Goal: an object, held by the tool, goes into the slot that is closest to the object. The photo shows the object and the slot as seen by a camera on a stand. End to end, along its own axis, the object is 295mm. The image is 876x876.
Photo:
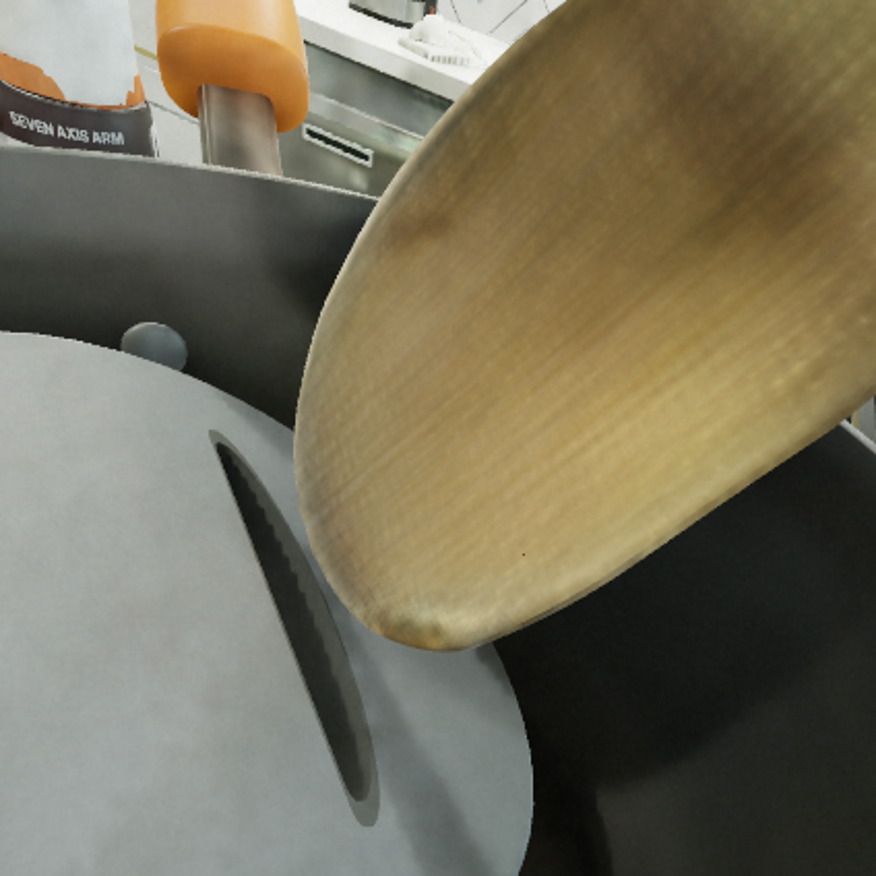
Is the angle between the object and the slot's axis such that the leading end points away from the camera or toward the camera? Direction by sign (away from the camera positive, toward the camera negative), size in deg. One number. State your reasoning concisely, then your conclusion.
If it were straight, the object would be seen about 62° from end-on
It's seen about 55° from end-on
Its back end leans 62 - 55 = 7° toward the camera, so its leading end points away from the camera
Answer: 7
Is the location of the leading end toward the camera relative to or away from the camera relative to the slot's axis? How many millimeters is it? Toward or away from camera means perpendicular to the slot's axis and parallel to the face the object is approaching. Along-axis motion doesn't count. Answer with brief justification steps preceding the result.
Leading end at (316, 531), slot at (298, 594)
Gap along the axis ≈ 5.3 mm
Pushed straight in, it lands at (294, 555)
Its miss has a component of 27.7 px away from the camera
Scale that way ≈ 3.9 px/mm
Offset = 27.7 / 3.9 = 7.1 mm
Answer: 7.1 mm away
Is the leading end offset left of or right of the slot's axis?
Left
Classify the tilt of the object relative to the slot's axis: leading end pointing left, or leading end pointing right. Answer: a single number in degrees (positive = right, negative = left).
-4
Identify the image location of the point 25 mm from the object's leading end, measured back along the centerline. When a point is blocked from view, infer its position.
(442, 418)
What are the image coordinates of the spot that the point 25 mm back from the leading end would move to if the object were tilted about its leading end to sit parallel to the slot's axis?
(435, 402)
